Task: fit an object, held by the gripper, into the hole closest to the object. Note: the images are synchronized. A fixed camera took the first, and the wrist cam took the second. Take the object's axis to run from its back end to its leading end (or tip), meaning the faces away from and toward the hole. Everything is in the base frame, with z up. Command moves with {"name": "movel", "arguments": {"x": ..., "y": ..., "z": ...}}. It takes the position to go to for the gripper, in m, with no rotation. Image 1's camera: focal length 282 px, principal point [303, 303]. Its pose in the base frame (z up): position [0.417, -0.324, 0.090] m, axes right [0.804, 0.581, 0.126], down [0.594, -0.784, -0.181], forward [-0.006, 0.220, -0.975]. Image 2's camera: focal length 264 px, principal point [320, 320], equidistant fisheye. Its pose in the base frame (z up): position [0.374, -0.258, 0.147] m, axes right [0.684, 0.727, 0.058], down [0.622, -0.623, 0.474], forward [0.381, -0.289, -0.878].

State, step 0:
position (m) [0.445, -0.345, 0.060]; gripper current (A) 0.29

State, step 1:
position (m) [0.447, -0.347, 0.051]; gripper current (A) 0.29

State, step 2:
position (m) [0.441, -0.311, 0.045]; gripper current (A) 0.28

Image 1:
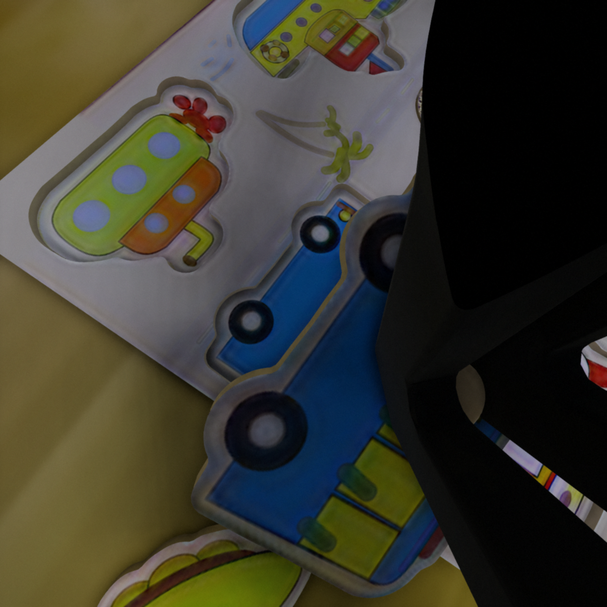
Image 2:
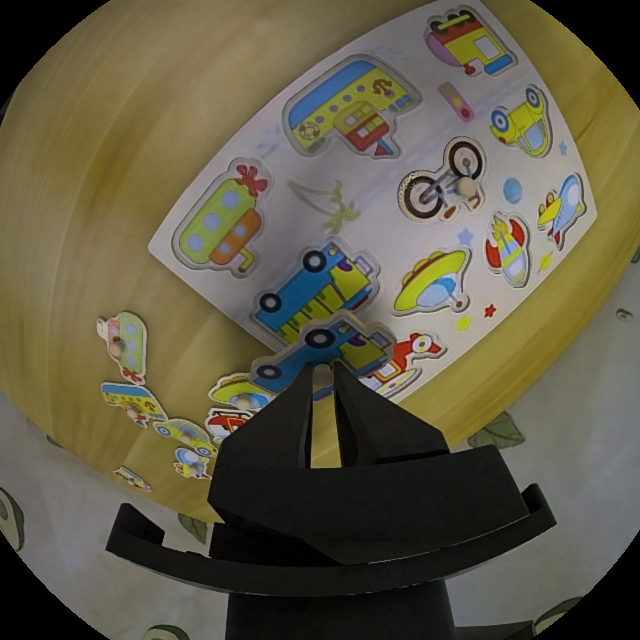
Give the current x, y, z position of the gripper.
[0.441, -0.311, 0.045]

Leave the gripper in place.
{"name": "movel", "arguments": {"x": 0.441, "y": -0.311, "z": 0.045}}

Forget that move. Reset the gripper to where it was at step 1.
{"name": "movel", "arguments": {"x": 0.447, "y": -0.347, "z": 0.051}}

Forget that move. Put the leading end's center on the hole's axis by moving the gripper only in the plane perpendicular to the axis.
{"name": "movel", "arguments": {"x": 0.424, "y": -0.296, "z": 0.045}}
